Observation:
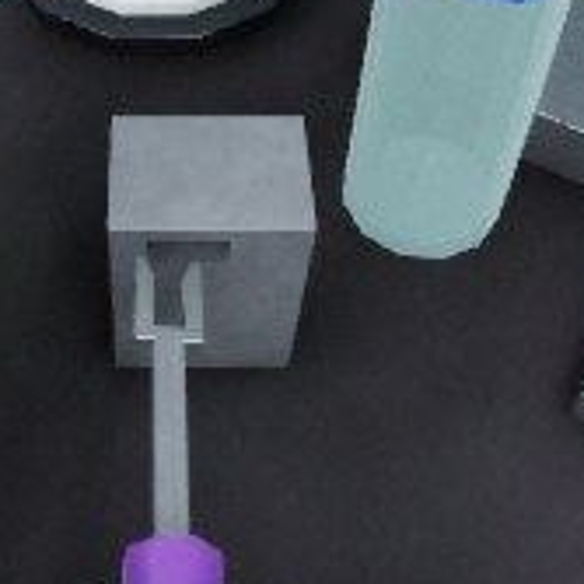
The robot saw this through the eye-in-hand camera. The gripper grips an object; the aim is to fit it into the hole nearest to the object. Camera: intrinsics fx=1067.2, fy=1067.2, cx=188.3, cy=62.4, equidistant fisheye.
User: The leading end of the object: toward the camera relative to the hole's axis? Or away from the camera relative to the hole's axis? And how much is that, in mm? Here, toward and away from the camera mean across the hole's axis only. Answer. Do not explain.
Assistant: Toward, 1.6 mm
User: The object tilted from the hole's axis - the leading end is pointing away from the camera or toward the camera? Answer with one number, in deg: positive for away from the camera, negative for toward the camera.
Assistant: 8
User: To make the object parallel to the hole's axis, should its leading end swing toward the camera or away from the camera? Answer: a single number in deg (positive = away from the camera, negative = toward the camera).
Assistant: -8
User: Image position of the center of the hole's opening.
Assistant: (188, 251)
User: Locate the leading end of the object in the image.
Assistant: (166, 265)
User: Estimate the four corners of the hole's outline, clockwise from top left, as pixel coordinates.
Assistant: (146, 240), (231, 240), (229, 261), (146, 261)
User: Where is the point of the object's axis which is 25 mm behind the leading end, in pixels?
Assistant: (168, 357)
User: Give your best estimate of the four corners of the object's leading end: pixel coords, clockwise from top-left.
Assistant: (135, 255), (200, 261), (197, 274), (133, 268)
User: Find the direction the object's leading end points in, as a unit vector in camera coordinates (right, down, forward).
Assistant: [-0.02, -0.59, 0.81]
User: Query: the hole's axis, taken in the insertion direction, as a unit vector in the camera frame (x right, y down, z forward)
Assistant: [-0.02, -0.70, 0.71]
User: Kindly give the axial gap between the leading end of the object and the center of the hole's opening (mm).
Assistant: 4.7 mm
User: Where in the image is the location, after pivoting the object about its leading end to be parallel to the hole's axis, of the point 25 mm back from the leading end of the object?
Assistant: (167, 367)
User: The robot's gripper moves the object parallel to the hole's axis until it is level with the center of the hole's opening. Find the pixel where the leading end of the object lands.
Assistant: (166, 247)
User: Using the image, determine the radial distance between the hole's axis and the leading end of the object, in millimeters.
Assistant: 4.9 mm
